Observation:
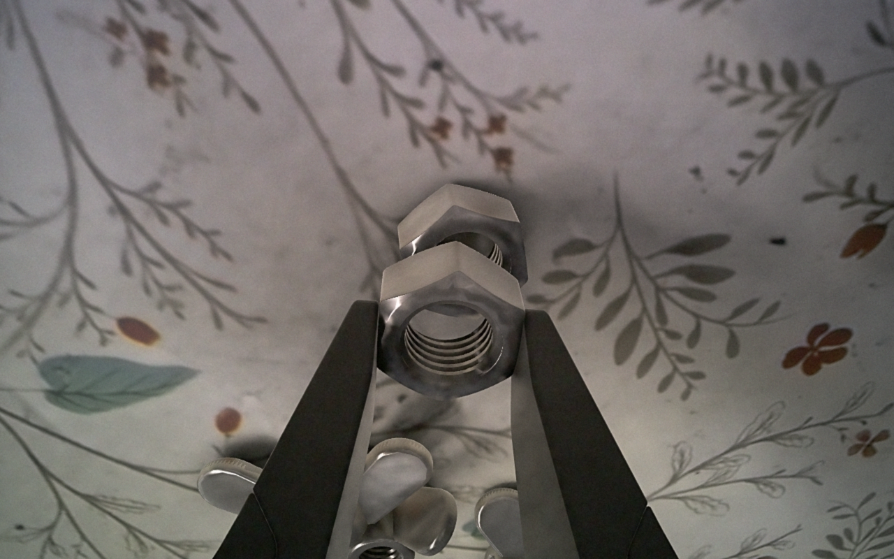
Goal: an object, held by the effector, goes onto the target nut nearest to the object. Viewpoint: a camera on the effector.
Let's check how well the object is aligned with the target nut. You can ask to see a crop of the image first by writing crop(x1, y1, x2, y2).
crop(270, 140, 610, 480)
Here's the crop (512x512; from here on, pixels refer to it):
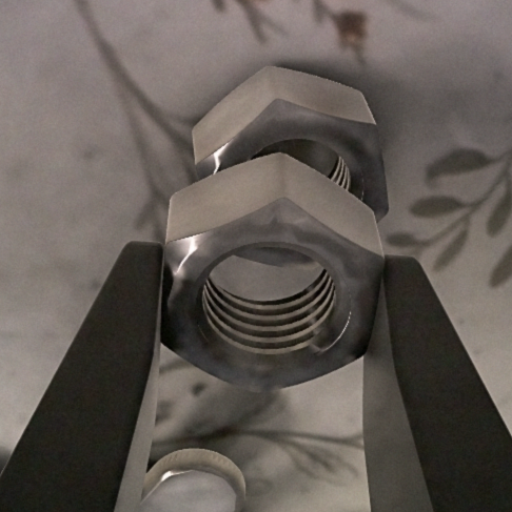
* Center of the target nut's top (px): [296, 194]
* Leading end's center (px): [266, 245]
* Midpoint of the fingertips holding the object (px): [259, 270]
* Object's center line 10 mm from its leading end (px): [269, 297]
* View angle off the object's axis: 34°
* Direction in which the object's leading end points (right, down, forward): [-0.03, -0.53, 0.85]
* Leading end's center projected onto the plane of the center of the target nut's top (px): [257, 199]
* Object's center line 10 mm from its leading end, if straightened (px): [277, 298]
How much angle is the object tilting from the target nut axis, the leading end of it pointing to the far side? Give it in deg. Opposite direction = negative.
+2
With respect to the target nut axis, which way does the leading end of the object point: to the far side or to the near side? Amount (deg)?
Far side, 2°
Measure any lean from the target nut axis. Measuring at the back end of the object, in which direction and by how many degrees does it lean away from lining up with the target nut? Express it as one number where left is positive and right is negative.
+4°
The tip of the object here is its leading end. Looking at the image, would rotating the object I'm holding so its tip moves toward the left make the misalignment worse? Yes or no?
No
